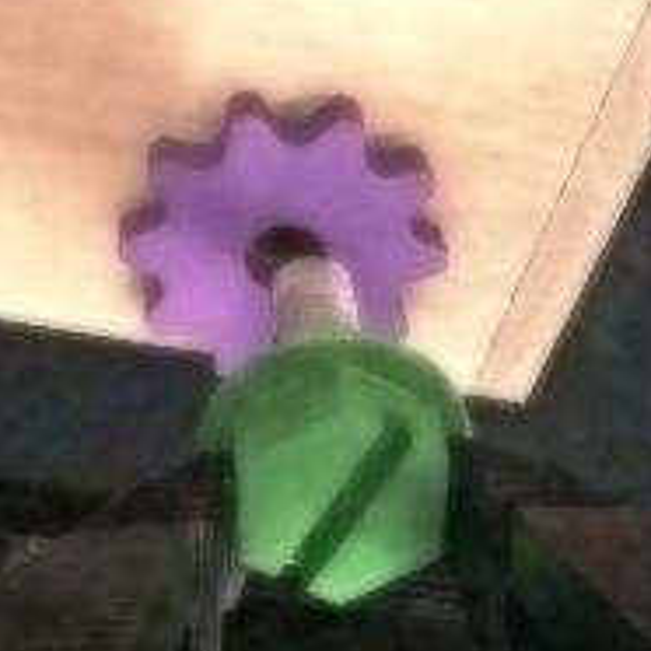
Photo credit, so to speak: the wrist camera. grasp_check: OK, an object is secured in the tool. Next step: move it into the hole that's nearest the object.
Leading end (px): [314, 284]
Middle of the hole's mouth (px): [285, 260]
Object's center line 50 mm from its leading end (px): [341, 467]
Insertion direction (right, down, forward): [-0.06, -0.60, 0.80]
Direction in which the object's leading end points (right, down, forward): [-0.04, -0.47, 0.88]
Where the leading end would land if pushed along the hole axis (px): [310, 258]
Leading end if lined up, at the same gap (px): [288, 286]

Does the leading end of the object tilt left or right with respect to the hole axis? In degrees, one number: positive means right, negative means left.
0

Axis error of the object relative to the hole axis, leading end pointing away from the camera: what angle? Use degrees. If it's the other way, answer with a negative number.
9

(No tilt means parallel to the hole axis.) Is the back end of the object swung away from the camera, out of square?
No
